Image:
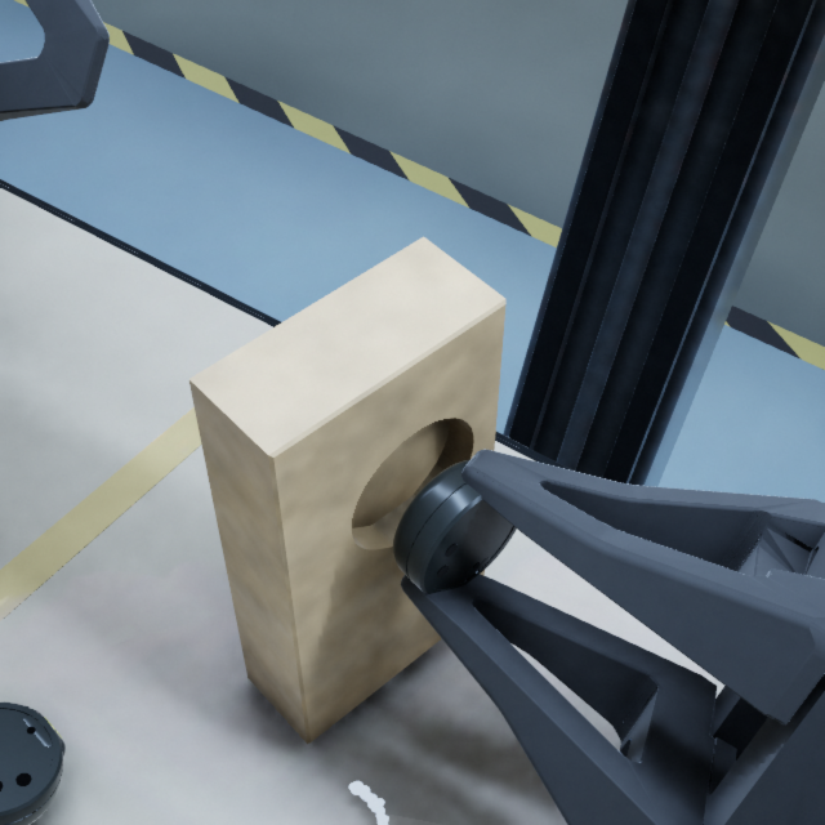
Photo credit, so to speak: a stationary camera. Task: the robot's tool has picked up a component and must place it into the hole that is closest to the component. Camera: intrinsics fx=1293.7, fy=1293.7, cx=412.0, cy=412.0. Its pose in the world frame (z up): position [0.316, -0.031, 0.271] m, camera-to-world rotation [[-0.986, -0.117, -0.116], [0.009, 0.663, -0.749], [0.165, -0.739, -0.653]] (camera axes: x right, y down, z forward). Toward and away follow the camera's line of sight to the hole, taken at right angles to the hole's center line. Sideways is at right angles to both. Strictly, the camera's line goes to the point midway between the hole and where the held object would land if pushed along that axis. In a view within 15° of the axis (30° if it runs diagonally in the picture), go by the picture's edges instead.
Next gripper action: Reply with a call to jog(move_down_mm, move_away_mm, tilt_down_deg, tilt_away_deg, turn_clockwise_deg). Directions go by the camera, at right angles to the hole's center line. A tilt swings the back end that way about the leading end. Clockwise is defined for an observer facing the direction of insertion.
jog(-0.1, -0.4, 0, 0, 0)

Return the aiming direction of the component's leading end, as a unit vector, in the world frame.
[0.67, -0.75, 0.01]

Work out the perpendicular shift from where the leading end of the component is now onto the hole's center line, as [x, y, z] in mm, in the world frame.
[0.2, 0.1, 0.4]

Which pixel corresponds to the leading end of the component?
[434, 504]

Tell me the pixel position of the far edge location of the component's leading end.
[453, 521]

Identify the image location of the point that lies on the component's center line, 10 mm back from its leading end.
[467, 534]

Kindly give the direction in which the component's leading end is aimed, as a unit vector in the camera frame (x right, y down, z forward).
[-0.66, -0.58, 0.48]

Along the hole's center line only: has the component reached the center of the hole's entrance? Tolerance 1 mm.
no

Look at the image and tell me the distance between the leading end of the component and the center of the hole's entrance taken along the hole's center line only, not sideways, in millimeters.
6.3

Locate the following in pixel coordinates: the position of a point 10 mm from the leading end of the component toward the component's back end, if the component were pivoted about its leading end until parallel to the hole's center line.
[467, 534]

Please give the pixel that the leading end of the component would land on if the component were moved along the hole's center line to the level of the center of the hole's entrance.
[414, 487]
